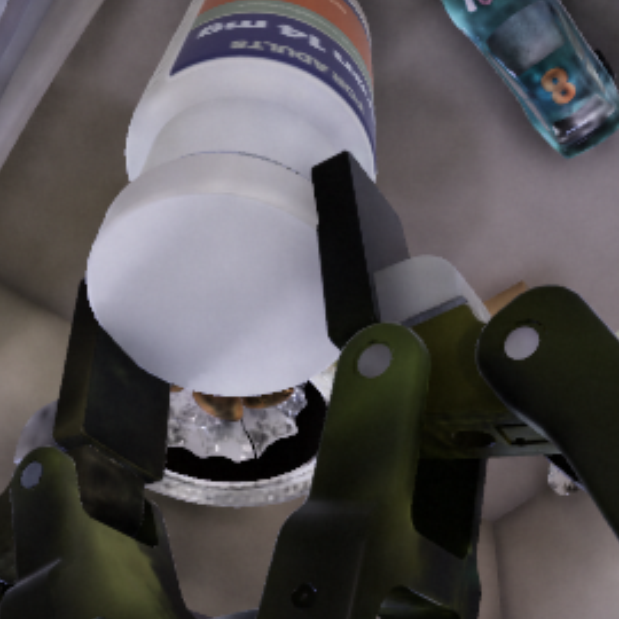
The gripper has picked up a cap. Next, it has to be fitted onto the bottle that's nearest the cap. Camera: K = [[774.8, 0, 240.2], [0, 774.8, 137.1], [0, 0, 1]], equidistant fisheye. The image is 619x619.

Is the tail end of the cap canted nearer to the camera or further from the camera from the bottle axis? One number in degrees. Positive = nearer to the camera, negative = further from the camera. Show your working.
If it were straight, the cap would be seen about 41° from end-on
It's seen about 40° from end-on
Its tail end leans 41 - 40 = 1° nearer to the camera, so its leading end points further from the camera
Final answer: 1

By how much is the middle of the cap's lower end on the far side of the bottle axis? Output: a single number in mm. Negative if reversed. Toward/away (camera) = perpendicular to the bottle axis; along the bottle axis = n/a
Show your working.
Leading end at (228, 266), bottle at (231, 248)
Gap along the axis ≈ 3.0 mm
Pushed straight on, it lands at (230, 255)
Its miss has a component of 7.1 px further from the camera
Scale that way ≈ 4.28 px/mm
Offset = 7.1 / 4.28 = 1.7 mm
Final answer: 1.7

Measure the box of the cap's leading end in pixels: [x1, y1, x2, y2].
[100, 152, 359, 358]

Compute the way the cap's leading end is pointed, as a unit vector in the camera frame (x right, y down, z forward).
[0.11, -0.49, 0.86]

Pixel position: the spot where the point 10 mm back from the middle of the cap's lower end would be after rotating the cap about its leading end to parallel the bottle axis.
(220, 303)

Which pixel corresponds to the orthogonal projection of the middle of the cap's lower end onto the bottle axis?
(229, 259)
